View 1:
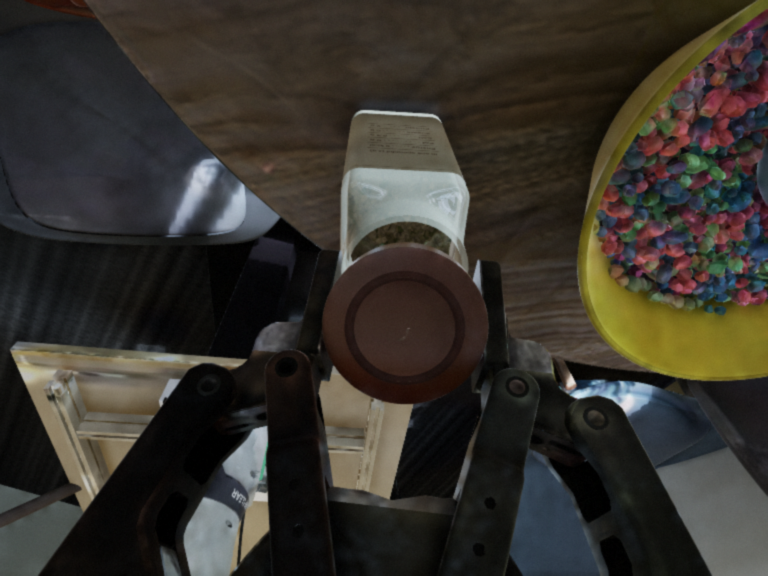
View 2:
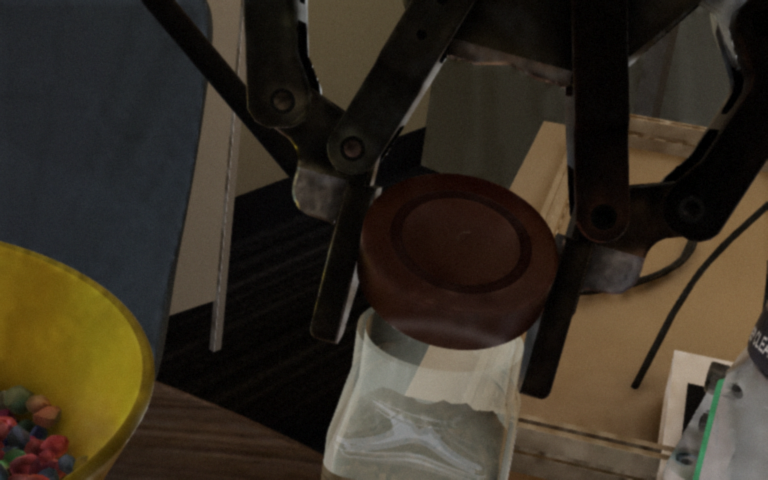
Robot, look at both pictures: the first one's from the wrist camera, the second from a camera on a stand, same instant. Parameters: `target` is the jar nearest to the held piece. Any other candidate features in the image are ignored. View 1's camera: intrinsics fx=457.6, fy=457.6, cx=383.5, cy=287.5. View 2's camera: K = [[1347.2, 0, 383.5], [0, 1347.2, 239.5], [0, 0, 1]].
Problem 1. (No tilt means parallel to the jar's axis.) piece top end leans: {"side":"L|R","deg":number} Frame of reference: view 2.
{"side":"R","deg":4}
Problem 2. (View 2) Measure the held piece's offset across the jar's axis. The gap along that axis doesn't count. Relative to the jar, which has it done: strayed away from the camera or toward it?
away
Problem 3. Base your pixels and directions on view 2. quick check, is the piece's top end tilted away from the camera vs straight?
no
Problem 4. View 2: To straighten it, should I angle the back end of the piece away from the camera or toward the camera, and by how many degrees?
Away from the camera, 23 degrees
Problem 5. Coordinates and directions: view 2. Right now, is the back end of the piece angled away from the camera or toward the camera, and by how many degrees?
Toward the camera, 23 degrees
